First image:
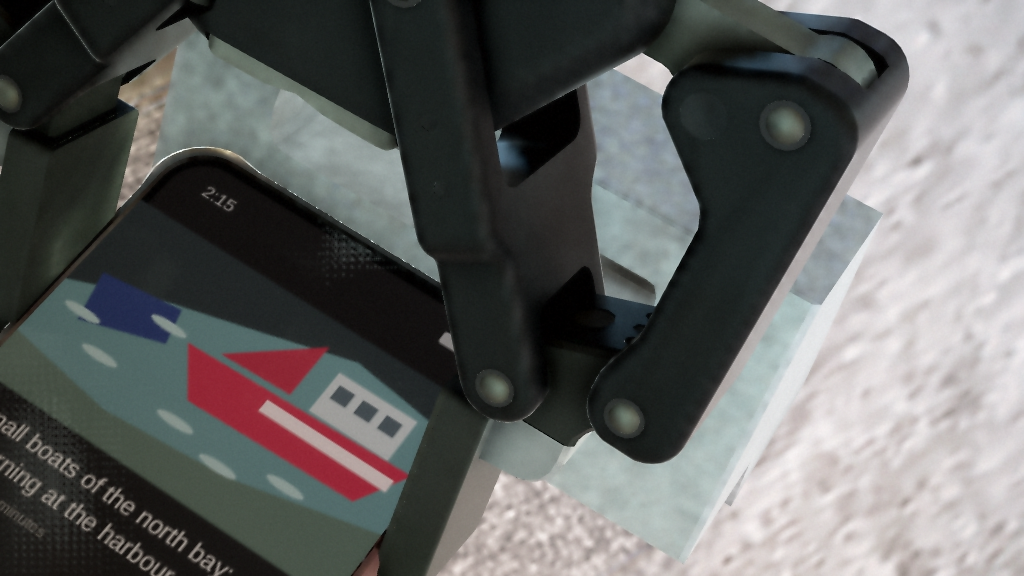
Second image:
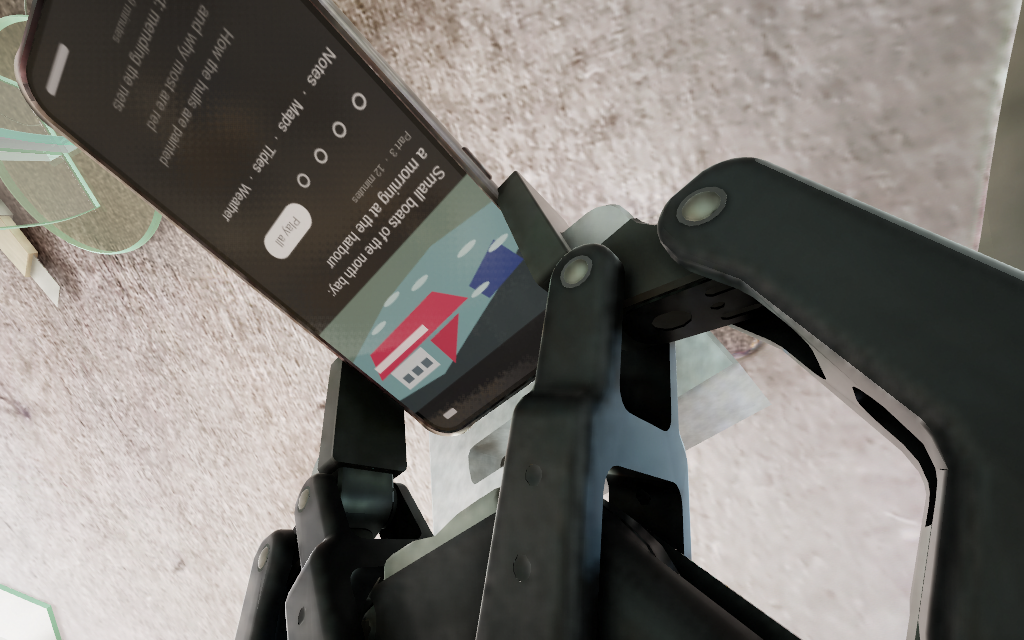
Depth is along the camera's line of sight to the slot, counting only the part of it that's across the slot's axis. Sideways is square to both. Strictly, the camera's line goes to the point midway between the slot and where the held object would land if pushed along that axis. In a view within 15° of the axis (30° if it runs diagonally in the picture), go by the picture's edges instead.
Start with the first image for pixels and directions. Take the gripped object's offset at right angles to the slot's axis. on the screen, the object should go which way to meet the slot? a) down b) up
a
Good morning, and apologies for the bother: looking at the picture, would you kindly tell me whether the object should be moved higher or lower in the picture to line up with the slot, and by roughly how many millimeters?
Lower, by 6 mm
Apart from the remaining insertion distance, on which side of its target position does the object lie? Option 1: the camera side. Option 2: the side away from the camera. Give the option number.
2
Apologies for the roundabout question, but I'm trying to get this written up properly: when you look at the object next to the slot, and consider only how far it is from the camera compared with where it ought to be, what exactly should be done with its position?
Move it closer to the camera
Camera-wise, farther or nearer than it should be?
Farther
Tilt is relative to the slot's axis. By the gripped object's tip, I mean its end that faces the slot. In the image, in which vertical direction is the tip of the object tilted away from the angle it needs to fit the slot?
Up
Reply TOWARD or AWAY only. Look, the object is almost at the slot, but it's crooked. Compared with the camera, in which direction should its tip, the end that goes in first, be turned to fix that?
AWAY
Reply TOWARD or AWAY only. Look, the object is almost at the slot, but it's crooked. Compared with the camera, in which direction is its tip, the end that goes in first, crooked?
TOWARD
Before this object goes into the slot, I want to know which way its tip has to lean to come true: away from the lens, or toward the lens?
Away from the lens
